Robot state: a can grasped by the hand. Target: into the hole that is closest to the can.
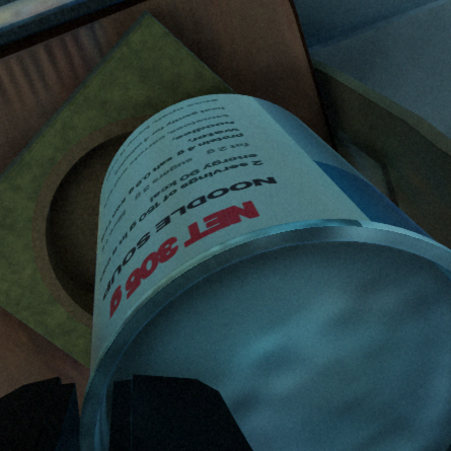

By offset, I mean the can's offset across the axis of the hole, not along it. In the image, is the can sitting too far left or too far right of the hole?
Right
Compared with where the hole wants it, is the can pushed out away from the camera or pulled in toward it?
Pulled in
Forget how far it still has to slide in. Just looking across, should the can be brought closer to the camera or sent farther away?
farther away
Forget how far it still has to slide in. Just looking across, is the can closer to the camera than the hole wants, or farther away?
closer
